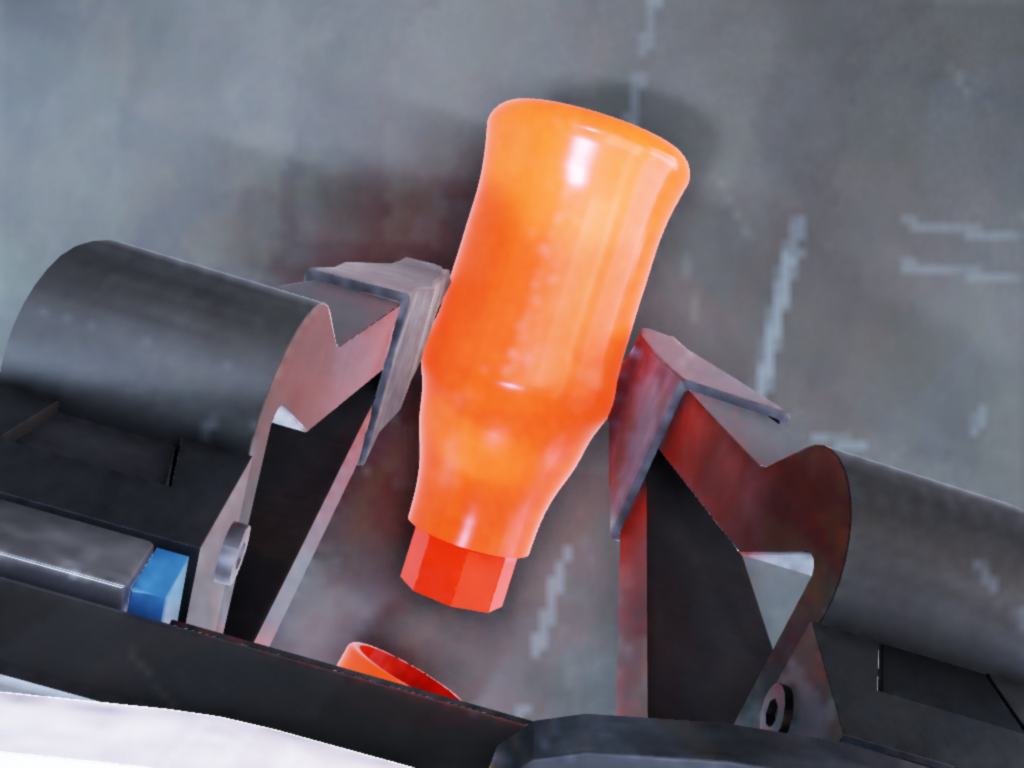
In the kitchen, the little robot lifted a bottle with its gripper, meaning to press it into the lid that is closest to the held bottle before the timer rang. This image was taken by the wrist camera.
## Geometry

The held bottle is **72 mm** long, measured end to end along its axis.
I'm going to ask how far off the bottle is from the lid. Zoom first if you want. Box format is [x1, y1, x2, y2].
[190, 208, 750, 768]
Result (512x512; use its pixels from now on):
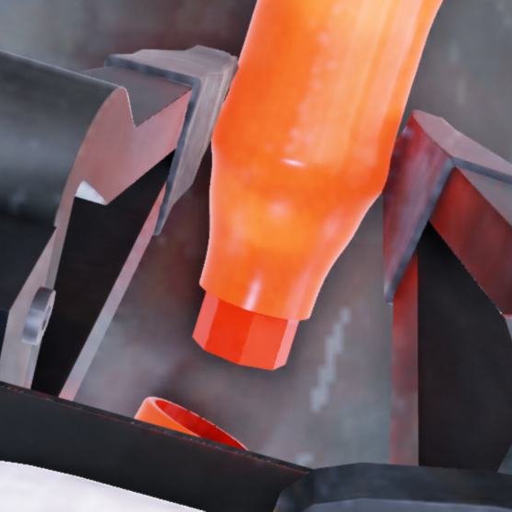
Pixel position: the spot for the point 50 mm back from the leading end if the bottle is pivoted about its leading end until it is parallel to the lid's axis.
(385, 90)
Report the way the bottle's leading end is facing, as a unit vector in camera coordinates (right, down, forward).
[-0.30, 0.95, 0.07]
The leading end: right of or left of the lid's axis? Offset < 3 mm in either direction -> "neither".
neither
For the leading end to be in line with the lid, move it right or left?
right
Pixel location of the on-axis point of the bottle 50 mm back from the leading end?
(330, 57)
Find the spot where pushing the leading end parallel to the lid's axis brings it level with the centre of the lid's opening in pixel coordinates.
(197, 423)
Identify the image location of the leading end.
(238, 350)
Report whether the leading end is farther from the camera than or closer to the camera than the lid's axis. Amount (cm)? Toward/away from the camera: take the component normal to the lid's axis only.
farther, 0.1 cm
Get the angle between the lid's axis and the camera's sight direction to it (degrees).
82°
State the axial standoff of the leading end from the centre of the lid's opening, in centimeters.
1.3 cm
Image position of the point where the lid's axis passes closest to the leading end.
(242, 353)
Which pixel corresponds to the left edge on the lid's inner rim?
(154, 400)
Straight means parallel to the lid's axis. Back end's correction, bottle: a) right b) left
a
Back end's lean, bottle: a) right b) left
b
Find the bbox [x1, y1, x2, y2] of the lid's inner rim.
[155, 399, 248, 455]
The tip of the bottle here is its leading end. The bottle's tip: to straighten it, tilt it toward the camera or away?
Toward, by 12°.
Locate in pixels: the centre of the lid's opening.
(201, 427)
